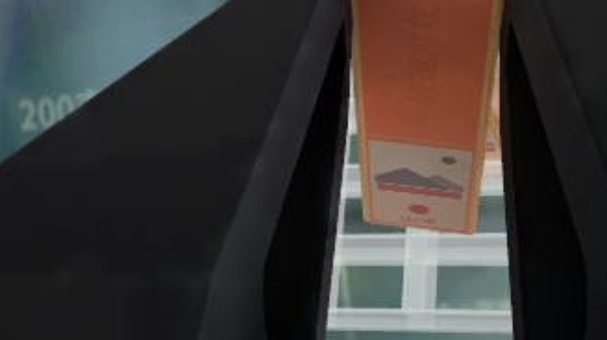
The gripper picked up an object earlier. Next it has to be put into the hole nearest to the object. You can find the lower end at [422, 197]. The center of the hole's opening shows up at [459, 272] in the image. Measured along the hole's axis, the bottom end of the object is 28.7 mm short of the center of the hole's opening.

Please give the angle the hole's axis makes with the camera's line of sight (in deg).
19°
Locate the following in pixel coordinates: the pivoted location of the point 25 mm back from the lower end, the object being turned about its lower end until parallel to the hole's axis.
[383, 138]
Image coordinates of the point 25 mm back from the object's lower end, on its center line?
[424, 123]
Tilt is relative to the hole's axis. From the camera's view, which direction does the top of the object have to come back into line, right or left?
Left
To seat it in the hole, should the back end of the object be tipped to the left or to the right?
left
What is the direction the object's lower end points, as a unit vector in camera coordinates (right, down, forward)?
[0.08, 0.50, 0.86]
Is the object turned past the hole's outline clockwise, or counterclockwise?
clockwise
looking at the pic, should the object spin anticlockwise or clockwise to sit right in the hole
anticlockwise
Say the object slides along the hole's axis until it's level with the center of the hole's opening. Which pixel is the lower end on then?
[457, 250]
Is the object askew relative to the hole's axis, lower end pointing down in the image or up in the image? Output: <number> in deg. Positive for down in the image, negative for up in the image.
4
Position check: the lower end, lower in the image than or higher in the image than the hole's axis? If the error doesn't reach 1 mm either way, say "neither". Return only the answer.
Higher
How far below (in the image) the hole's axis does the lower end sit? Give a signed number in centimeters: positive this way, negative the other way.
-0.41
